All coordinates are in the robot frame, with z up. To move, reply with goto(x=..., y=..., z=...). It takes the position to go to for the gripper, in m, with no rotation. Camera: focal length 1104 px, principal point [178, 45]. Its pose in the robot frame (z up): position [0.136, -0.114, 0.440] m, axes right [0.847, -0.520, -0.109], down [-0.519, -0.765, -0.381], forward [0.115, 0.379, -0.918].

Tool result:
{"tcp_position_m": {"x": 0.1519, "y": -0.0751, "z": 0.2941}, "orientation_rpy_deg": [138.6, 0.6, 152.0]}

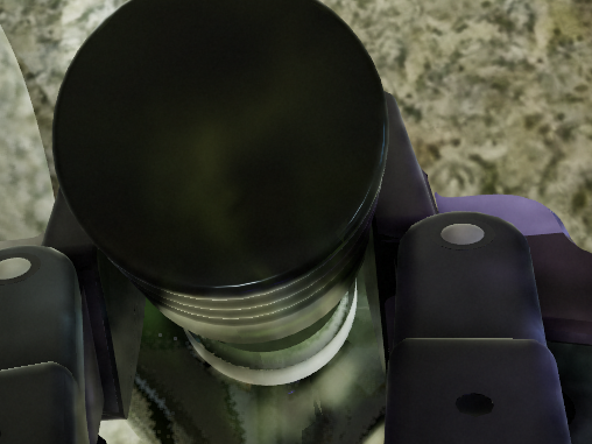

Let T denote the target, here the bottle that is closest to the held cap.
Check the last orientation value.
[138.6, 0.6, 152.0]

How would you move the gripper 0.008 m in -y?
goto(x=0.1519, y=-0.0831, z=0.2941)

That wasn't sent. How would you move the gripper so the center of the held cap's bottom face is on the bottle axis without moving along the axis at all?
goto(x=0.1534, y=-0.0735, z=0.2941)
